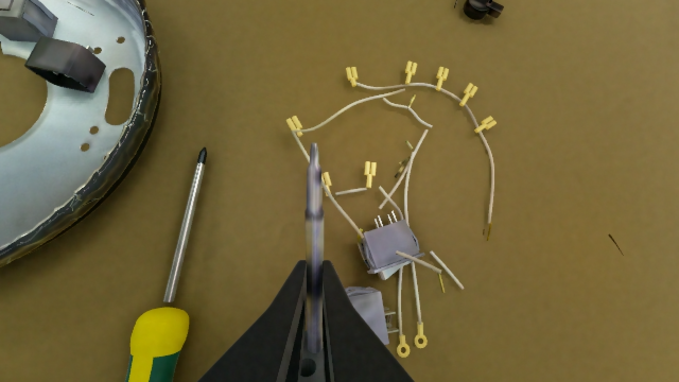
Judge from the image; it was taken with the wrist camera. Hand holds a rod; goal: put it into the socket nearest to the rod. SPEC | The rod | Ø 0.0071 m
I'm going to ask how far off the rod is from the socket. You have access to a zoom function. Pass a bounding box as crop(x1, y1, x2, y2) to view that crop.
crop(260, 262, 380, 382)
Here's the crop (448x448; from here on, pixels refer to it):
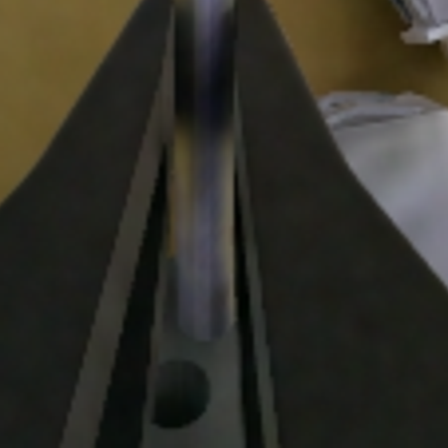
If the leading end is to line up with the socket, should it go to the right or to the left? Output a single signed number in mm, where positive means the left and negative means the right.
+4
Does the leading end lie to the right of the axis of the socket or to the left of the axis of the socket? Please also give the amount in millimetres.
Right, 4 mm
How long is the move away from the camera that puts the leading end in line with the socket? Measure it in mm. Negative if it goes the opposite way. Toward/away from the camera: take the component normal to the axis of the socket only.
-9
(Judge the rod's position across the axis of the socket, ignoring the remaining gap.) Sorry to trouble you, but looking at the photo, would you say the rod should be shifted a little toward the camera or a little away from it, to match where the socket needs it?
toward
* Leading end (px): (206, 320)
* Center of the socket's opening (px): (175, 392)
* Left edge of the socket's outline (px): (138, 395)
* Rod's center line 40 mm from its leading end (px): (205, 50)
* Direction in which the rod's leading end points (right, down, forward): [-0.03, 0.94, 0.34]
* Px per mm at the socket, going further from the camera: 8.5
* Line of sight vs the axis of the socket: 36 deg
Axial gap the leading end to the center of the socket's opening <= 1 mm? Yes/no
Yes
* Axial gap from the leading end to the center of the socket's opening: 0 mm
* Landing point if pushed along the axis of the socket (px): (206, 322)
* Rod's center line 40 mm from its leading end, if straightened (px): (210, 52)
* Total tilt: 1 deg
